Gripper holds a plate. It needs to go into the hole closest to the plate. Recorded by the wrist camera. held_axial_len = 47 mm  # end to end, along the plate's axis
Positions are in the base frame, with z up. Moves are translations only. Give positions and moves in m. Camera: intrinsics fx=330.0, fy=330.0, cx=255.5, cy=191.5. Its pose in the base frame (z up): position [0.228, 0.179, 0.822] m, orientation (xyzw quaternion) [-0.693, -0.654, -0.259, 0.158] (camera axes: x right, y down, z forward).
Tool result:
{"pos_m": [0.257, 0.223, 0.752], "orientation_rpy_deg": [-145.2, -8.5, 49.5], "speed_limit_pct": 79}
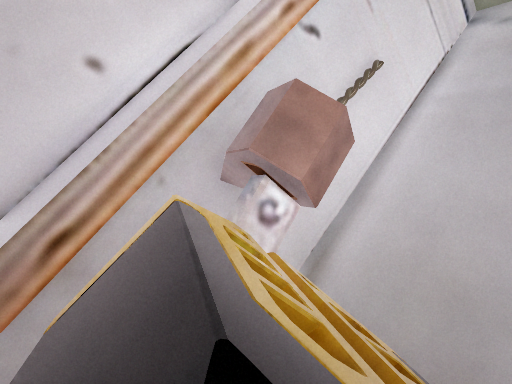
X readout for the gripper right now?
0.257 m

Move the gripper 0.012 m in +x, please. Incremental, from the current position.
[0.012, 0.000, 0.000]
